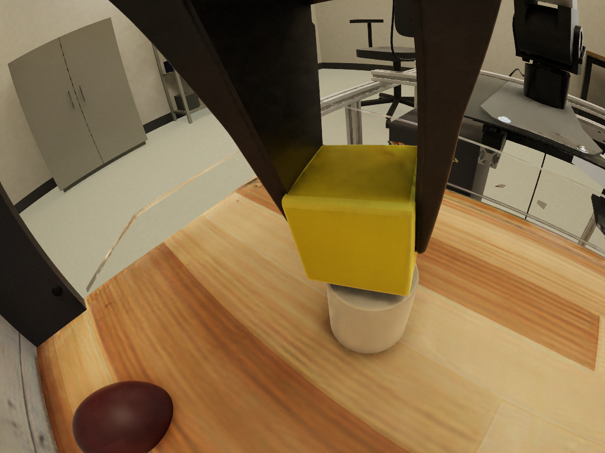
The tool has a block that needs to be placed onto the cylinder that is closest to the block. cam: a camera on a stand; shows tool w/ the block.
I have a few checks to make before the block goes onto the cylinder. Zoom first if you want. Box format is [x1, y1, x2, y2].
[240, 130, 490, 380]
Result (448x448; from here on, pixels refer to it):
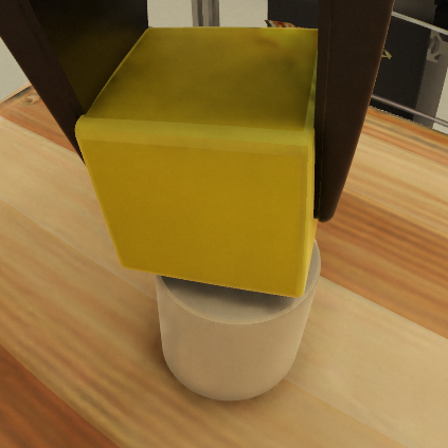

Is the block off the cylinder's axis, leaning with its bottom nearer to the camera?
No

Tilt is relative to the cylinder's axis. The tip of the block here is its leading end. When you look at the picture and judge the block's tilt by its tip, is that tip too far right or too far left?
The tip is too far right.

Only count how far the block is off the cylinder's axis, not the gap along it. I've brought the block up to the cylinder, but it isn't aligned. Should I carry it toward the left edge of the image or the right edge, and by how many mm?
The right edge, 1.5 mm

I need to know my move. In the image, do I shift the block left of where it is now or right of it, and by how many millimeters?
Right of it, 1.5 mm

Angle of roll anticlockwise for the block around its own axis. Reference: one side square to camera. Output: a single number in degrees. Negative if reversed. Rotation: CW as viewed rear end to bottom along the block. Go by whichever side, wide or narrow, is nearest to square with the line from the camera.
-18.3

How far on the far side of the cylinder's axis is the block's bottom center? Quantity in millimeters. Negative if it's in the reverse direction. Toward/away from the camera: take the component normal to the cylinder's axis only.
3.7
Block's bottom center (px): (231, 218)
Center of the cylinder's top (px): (237, 251)
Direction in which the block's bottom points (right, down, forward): [0.23, 0.74, 0.63]
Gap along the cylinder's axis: 4.0 mm
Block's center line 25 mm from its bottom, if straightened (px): (234, 89)
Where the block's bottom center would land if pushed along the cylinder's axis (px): (230, 234)
